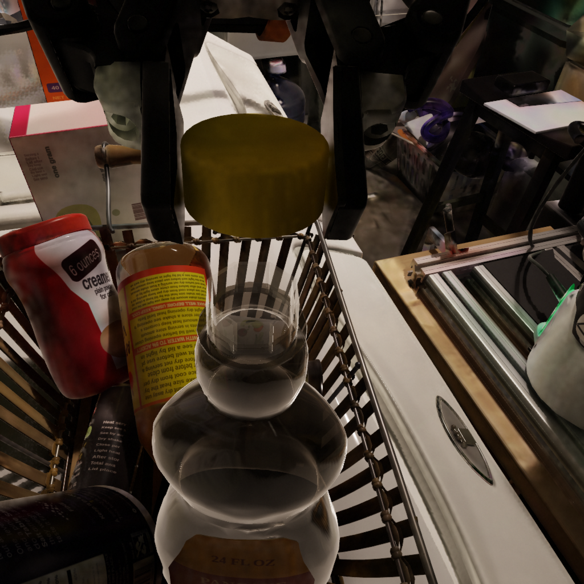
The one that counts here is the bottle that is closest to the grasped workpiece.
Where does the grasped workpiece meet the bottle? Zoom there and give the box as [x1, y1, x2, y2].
[110, 70, 400, 360]
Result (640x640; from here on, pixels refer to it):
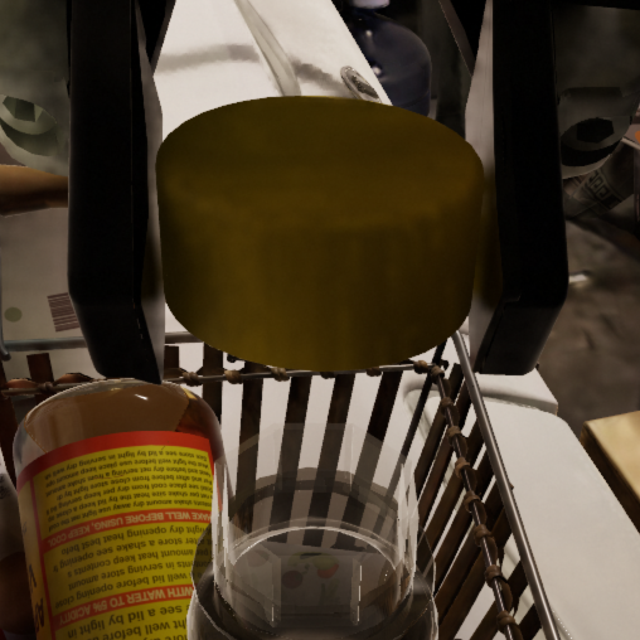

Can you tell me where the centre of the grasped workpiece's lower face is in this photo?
(319, 289)

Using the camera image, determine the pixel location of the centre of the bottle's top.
(315, 488)

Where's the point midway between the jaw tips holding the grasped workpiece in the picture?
(322, 356)

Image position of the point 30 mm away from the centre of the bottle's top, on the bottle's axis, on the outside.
(315, 301)

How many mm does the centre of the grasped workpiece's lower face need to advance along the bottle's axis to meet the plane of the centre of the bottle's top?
33 mm

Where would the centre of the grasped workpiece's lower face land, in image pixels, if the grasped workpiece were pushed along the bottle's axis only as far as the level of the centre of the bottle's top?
(318, 496)

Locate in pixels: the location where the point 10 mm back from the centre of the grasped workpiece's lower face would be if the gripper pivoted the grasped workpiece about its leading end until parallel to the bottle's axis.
(319, 209)

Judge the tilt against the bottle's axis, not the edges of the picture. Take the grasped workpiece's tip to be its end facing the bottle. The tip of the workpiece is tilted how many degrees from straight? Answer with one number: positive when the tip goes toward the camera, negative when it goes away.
+5°

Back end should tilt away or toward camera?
toward

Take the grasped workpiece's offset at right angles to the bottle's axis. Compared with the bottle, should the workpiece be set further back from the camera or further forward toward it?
Further back

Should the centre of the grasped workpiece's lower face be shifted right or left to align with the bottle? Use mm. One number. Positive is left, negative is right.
0

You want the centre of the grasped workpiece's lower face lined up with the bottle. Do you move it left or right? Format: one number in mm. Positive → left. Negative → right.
0
